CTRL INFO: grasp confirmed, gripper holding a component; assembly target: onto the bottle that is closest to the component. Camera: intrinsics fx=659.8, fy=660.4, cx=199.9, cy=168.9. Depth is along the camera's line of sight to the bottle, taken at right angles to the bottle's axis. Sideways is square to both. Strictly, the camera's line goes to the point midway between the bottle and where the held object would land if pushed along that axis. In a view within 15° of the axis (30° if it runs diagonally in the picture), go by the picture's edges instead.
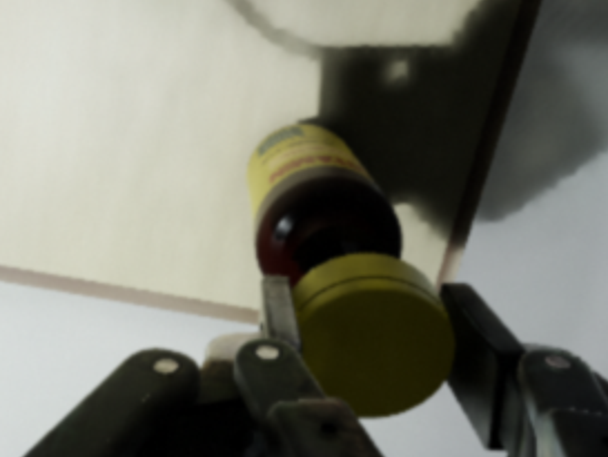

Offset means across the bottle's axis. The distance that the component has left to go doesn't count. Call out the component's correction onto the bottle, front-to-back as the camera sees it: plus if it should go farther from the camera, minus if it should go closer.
+6.0 mm
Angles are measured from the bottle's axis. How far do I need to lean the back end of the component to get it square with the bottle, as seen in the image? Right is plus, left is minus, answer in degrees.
4.6°
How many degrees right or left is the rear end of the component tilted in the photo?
4.6° left.
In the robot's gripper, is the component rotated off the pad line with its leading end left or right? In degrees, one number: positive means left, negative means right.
-0.1
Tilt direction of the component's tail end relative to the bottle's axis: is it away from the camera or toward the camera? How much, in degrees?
away, 6.8°
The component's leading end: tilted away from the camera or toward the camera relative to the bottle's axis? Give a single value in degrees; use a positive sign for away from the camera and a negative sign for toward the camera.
-6.8
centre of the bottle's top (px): (339, 272)
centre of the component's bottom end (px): (361, 320)
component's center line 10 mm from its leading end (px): (368, 345)
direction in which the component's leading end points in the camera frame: [0.05, -0.41, 0.91]
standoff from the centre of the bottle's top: 40.4 mm
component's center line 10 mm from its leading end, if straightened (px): (369, 340)
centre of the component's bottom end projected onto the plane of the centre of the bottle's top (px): (334, 255)
